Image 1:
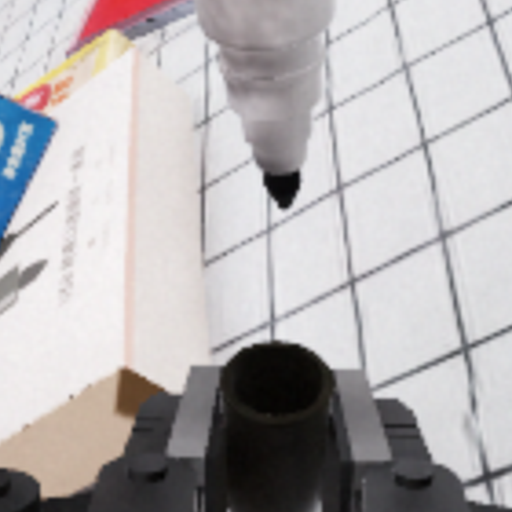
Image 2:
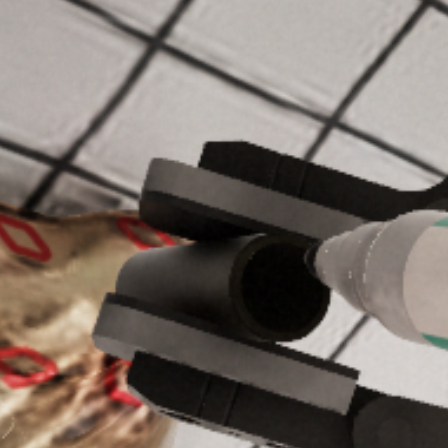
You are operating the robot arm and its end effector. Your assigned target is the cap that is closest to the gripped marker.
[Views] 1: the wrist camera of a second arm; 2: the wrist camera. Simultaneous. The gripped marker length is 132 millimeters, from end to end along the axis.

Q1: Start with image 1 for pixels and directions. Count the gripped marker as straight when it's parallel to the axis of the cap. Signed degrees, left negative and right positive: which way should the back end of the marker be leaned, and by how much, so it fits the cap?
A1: +6°
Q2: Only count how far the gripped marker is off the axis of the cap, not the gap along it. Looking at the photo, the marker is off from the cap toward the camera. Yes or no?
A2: No
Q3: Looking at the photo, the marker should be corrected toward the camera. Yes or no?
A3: Yes
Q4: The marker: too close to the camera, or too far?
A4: Too far
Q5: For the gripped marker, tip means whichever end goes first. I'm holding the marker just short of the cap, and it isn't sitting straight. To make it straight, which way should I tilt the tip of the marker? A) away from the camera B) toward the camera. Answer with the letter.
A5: B
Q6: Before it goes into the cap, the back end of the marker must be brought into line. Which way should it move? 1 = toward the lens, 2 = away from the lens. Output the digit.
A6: 2
